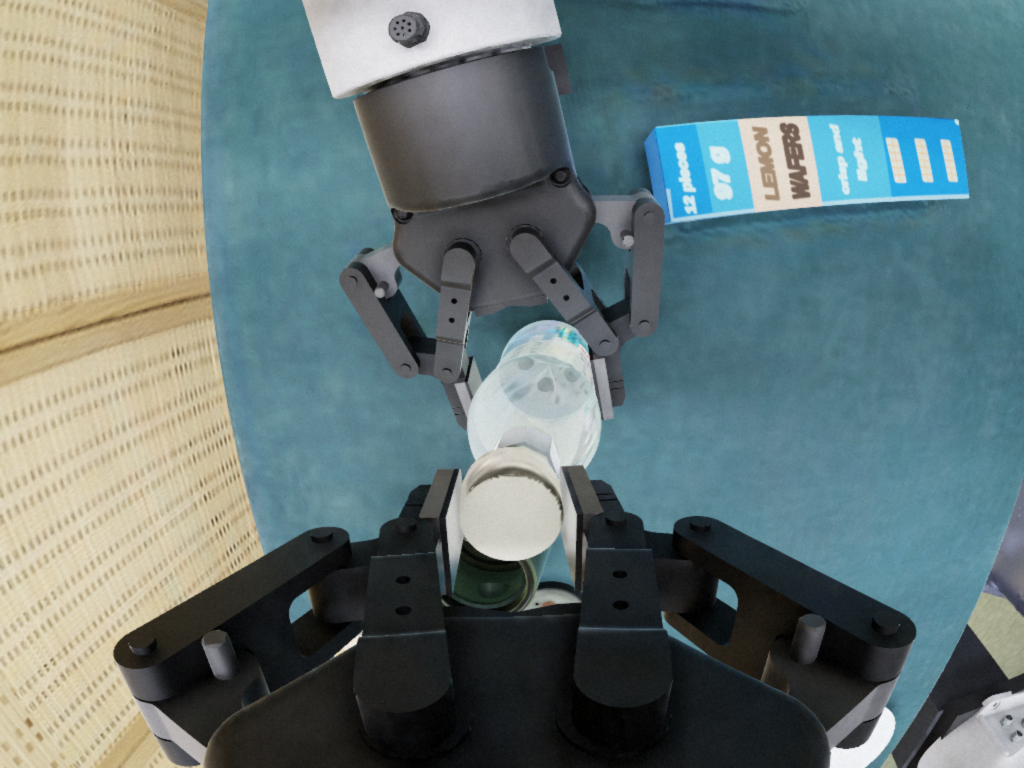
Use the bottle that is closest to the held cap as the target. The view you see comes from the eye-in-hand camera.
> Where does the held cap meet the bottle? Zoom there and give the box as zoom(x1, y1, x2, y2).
zoom(400, 420, 560, 580)
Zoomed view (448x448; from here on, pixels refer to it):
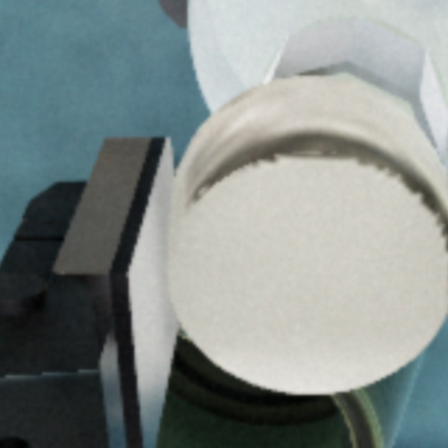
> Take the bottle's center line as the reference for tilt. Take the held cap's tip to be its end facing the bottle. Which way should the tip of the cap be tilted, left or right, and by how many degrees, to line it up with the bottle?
Right, 8 degrees
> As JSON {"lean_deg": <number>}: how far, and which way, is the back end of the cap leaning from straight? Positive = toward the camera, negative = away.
{"lean_deg": 3}
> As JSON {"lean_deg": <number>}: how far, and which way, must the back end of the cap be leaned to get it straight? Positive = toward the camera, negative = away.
{"lean_deg": -3}
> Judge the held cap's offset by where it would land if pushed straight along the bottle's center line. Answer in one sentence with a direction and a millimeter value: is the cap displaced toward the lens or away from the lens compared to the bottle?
It is displaced 2.3 mm toward the lens.
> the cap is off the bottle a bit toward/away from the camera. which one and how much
toward, 2.3 mm
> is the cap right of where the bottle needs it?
no
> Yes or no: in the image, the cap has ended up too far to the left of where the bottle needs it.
Yes
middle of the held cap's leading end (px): (309, 195)
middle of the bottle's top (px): (339, 156)
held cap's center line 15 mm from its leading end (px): (312, 261)
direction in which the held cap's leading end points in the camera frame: [-0.02, -0.27, 0.96]
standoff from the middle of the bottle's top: 15.8 mm
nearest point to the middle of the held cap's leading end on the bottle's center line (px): (324, 217)
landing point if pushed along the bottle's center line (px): (327, 135)
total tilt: 9 degrees
